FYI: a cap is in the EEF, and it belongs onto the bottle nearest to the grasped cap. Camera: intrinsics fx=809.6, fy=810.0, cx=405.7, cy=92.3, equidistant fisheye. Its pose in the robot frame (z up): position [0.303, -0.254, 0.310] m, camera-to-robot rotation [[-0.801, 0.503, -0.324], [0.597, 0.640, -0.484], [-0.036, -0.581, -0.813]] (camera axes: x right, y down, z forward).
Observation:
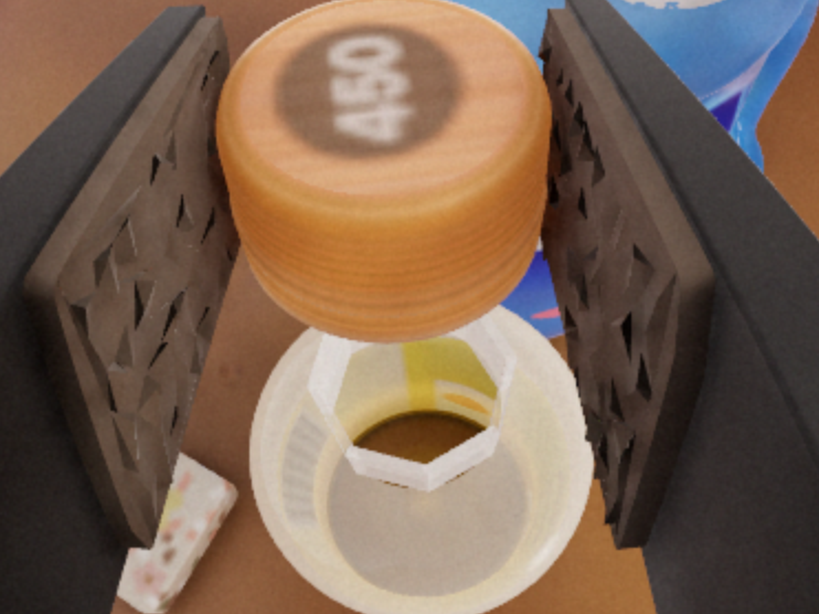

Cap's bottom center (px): (390, 215)
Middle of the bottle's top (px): (412, 373)
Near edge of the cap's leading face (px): (406, 345)
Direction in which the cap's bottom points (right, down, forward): [0.04, 0.73, 0.68]
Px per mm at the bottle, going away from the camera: 7.5
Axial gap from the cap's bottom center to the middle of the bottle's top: 22.4 mm
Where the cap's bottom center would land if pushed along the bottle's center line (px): (399, 291)
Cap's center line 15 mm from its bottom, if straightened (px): (382, 140)

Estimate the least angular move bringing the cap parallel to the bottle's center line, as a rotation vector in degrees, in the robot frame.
[-9, 7, 0]

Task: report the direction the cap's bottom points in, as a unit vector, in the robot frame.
[0.12, 0.16, -0.98]

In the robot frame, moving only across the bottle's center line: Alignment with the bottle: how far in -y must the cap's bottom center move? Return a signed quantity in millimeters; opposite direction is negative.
-10.0

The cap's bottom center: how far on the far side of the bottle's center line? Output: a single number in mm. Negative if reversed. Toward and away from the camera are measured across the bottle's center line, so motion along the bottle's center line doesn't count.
11.3

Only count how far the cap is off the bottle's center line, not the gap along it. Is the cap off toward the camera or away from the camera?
away from the camera

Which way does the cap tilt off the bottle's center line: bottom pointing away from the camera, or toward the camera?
Toward

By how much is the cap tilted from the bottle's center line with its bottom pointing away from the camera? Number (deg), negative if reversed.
-11

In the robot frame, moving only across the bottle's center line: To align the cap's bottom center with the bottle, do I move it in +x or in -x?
+x
